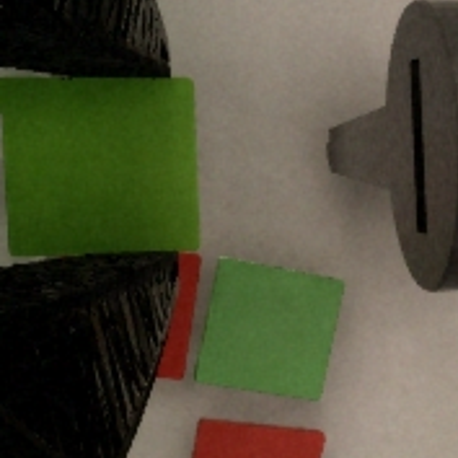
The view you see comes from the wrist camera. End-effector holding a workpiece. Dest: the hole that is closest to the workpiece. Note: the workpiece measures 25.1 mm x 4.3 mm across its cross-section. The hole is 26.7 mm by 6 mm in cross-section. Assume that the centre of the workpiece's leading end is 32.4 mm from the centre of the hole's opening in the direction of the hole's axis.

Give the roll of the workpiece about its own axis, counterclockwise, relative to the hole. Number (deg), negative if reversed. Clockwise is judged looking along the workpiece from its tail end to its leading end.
-1
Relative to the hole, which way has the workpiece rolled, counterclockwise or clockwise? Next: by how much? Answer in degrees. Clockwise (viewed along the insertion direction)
1° clockwise
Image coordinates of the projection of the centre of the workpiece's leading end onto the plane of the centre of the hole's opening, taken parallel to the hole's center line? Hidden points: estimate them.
(416, 158)
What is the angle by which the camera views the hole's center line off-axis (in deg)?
76
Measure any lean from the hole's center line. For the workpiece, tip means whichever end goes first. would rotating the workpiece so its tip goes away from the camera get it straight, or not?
yes
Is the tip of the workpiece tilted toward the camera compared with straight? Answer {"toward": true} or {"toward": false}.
{"toward": true}
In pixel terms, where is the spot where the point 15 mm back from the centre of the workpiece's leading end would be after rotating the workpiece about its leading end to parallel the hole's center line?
(85, 167)
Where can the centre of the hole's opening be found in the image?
(418, 146)
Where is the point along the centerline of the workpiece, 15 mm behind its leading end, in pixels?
(86, 166)
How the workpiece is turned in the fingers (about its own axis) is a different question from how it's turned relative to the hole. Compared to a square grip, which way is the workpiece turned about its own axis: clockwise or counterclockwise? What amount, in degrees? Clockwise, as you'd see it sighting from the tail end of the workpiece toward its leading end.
1° clockwise
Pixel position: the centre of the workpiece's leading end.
(197, 164)
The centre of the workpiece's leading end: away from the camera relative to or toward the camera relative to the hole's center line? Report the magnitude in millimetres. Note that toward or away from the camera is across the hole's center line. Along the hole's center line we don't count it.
1.5 mm away
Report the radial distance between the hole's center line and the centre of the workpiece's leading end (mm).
2.3
